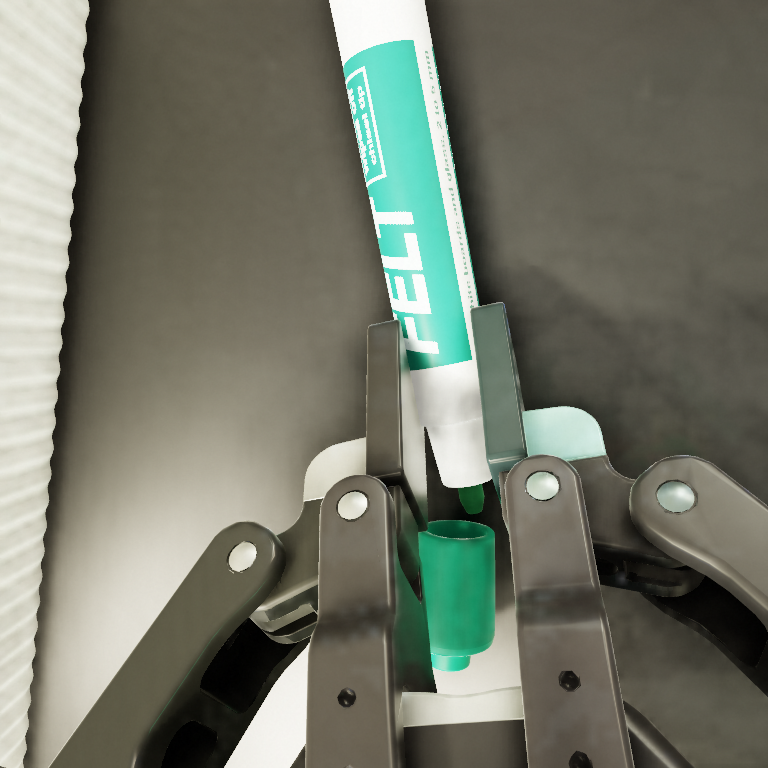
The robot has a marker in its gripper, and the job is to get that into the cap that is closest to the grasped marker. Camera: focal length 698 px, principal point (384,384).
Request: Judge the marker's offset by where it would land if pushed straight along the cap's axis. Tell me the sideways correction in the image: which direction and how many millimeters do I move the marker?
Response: Left, 4 mm
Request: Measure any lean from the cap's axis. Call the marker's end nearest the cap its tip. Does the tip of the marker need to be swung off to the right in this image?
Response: No.
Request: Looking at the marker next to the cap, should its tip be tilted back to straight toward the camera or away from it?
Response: Its tip should be tilted back toward the camera.
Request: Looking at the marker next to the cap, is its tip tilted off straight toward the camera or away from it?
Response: Its tip is tilted off away from the camera.
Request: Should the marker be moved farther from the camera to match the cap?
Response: No
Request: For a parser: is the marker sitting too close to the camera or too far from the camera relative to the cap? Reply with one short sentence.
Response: It is too far from the camera.
